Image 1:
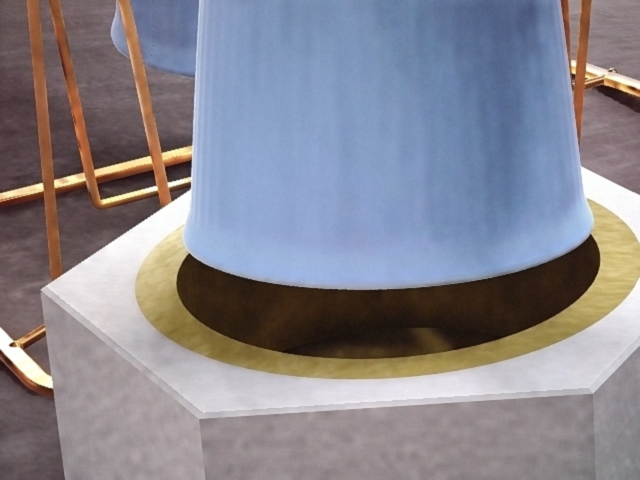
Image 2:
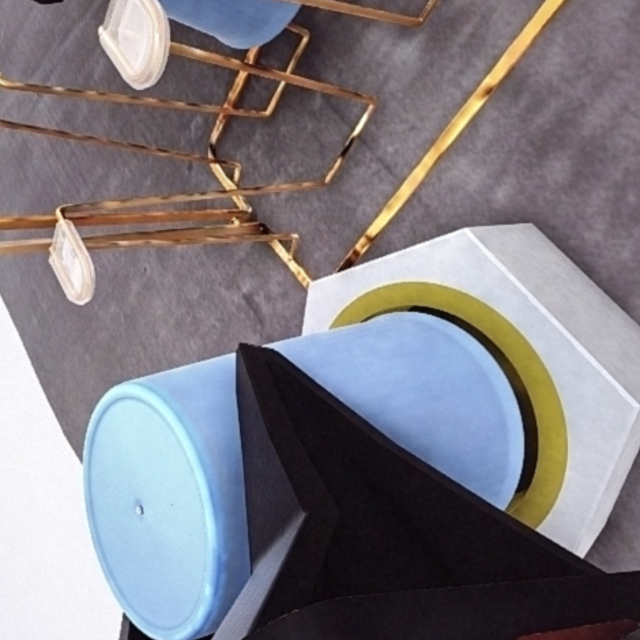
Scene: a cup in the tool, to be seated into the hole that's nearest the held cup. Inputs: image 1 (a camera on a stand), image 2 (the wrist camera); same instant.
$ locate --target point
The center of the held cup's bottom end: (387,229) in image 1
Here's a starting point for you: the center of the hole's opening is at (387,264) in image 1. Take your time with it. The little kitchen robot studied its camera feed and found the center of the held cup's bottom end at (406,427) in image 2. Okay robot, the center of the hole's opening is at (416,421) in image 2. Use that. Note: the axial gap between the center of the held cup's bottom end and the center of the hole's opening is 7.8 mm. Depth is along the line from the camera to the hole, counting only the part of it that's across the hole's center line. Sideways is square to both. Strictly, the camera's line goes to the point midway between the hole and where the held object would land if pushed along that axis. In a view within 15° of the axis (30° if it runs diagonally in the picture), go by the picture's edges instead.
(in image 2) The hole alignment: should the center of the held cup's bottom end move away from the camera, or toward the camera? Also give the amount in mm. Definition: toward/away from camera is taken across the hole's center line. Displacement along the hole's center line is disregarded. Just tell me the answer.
Away, 0.5 mm
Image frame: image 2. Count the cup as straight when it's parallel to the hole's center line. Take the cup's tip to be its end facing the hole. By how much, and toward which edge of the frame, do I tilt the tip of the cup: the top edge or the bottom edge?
6.3° toward the top edge
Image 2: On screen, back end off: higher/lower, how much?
Higher, 6.3°
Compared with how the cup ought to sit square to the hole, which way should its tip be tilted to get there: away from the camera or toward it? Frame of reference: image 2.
Toward it
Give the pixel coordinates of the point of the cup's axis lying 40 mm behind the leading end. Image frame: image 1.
(380,36)
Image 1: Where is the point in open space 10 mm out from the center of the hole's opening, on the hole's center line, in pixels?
(384,219)
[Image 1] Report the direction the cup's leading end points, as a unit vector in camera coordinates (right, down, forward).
[0.04, 0.96, 0.28]
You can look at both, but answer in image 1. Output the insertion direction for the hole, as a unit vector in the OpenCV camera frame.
[0.07, 0.92, 0.40]
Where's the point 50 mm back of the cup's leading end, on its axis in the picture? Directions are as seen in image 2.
(313,456)
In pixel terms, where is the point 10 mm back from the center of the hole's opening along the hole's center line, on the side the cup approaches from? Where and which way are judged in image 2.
(401,429)
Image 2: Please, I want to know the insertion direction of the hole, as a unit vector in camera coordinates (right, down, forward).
[0.70, -0.20, 0.69]
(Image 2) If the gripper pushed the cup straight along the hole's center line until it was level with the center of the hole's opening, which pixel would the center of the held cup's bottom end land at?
(417,421)
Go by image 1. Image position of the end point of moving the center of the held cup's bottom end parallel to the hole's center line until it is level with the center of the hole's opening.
(390,264)
